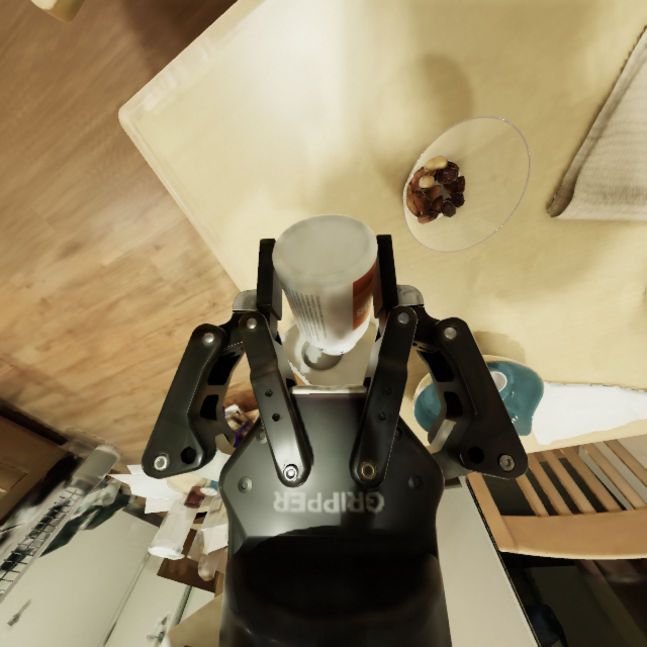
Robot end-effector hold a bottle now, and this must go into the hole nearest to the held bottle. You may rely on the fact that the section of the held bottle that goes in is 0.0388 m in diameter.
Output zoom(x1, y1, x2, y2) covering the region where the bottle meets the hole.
zoom(200, 200, 440, 440)
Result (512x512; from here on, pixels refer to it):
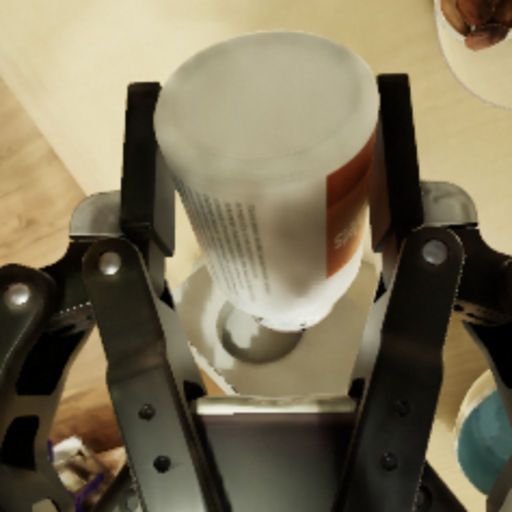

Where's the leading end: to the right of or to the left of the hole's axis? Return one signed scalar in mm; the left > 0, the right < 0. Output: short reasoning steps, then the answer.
Leading end at (288, 288), hole at (260, 322)
Gap along the axis ≈ 39.9 mm
Pushed straight in, it lands at (295, 335)
Its miss has a component of 31.4 px to the right
Scale that way ≈ 2.23 px/mm
Offset = 31.4 / 2.23 = 14.1 mm
Final answer: -14.1

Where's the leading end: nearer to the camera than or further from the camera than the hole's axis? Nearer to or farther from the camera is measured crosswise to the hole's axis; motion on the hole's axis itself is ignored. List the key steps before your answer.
Leading end at (288, 288), hole at (260, 322)
Gap along the axis ≈ 39.9 mm
Pushed straight in, it lands at (295, 335)
Its miss has a component of 20.0 px nearer to the camera
Scale that way ≈ 2.01 px/mm
Offset = 20.0 / 2.01 = 10.0 mm
Final answer: nearer

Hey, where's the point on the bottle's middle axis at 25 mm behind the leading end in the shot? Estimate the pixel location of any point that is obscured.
(283, 250)

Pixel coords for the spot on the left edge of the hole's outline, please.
(216, 330)

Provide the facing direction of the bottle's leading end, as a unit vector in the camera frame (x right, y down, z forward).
[0.11, 0.55, 0.83]
